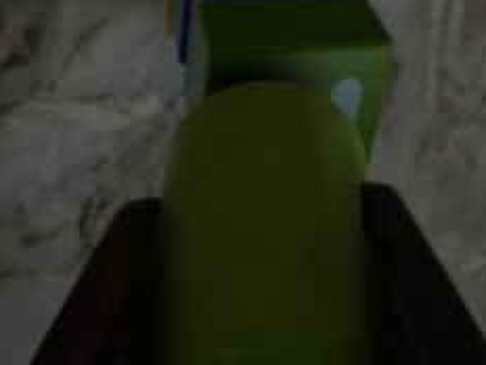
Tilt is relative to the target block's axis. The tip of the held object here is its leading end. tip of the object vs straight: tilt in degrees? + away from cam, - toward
+3°
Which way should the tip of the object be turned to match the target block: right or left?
Left
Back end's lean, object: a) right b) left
b
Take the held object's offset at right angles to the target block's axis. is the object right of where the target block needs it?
no
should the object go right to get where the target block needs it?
yes
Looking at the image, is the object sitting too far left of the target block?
Yes
